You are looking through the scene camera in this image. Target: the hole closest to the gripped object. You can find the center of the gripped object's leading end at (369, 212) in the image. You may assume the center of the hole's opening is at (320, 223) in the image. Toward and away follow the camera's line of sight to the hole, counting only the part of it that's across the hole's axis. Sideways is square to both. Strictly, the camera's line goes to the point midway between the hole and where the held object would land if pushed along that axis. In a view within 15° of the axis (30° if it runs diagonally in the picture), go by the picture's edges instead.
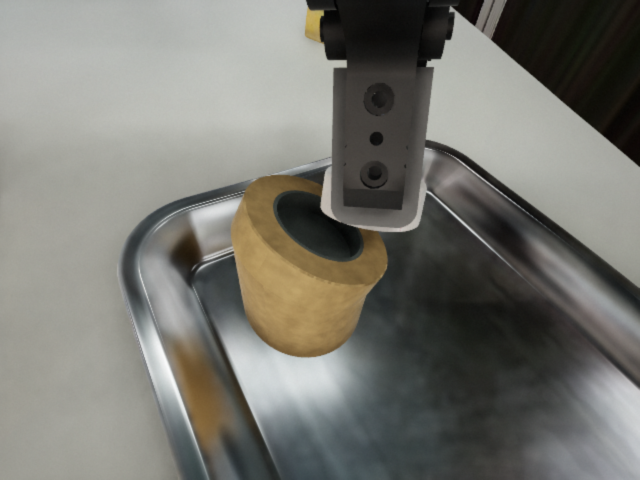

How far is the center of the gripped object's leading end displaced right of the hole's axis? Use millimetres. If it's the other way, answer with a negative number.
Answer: 11.8
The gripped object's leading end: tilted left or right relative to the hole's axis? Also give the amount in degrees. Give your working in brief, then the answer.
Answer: Leading end at (369, 212)
10 mm back along its center line: (375, 182)
If it were straight, that would be at (387, 188)
The difference has a component of 13.0 px left
At about 3.24 px/mm, that's 13.0 / 3.24 = 4.0 mm
Its tail end leans asin(4.0 / 10) = 24° that way, so its leading end points right
Answer: Right, 24°
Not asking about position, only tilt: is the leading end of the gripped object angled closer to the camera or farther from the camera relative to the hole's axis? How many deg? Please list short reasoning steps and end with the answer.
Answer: If it were straight, the gripped object would be seen about 65° from end-on
It's seen about 73° from end-on
Its tail end leans 73 - 65 = 8° farther from the camera, so its leading end points closer to the camera
Answer: Closer, 8°
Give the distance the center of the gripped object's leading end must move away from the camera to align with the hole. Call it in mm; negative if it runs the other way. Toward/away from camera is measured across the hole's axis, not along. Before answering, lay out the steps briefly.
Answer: Leading end at (369, 212), hole at (320, 223)
Gap along the axis ≈ 16.4 mm
Pushed straight in, it lands at (344, 248)
Its miss has a component of 7.1 px closer to the camera
Scale that way ≈ 1.49 px/mm
Offset = 7.1 / 1.49 = 4.8 mm
Answer: 4.8
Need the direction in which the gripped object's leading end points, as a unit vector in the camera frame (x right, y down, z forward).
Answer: [-0.12, 0.92, 0.38]
